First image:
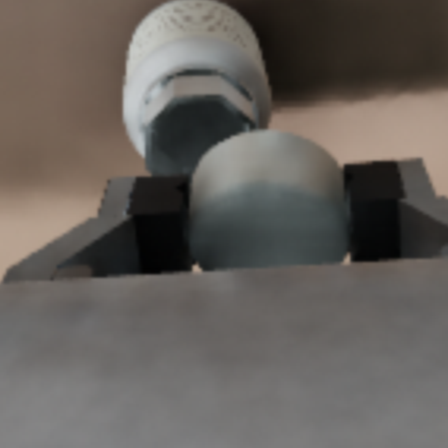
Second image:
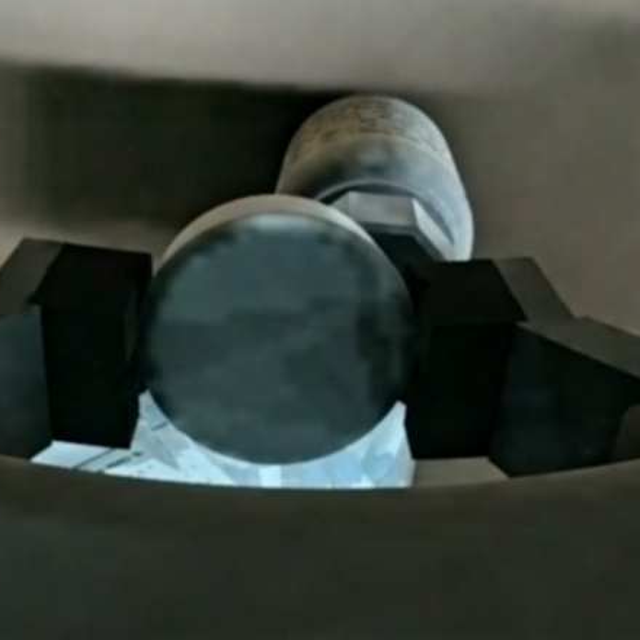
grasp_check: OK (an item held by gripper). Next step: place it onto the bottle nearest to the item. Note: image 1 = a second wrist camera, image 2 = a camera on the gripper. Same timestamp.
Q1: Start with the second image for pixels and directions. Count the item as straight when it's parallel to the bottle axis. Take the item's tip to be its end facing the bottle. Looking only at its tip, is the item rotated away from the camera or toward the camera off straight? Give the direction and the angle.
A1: Away from the camera, 13.9°

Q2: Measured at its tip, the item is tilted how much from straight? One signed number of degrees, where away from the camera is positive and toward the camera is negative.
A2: +13.9°

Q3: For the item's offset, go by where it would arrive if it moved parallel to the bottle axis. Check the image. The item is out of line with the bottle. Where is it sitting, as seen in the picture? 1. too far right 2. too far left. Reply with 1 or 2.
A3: 2

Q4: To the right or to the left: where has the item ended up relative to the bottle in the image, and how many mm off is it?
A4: To the left, 12 mm

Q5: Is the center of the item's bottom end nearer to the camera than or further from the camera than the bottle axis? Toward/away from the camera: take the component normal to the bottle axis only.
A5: nearer

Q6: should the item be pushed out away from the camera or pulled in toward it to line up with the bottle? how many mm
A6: pushed out away from the camera, 4 mm

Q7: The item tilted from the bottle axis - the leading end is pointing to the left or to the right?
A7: left
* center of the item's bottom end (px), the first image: (268, 189)
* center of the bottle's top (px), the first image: (200, 146)
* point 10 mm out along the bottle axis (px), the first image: (201, 169)
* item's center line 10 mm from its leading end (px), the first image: (268, 226)
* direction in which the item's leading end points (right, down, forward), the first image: [0.05, -0.58, 0.81]
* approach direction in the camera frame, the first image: [-0.06, -0.36, 0.93]
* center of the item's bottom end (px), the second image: (273, 311)
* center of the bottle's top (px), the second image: (371, 295)
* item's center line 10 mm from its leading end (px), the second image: (276, 336)
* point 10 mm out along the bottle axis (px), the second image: (373, 332)
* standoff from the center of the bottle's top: 13 mm
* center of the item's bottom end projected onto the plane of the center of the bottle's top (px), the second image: (283, 264)
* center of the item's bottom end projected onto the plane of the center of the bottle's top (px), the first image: (262, 158)

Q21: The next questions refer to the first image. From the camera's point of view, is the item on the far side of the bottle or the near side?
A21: The far side

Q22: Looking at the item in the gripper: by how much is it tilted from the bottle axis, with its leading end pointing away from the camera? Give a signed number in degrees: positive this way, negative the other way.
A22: -13.6

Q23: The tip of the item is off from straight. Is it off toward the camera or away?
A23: toward
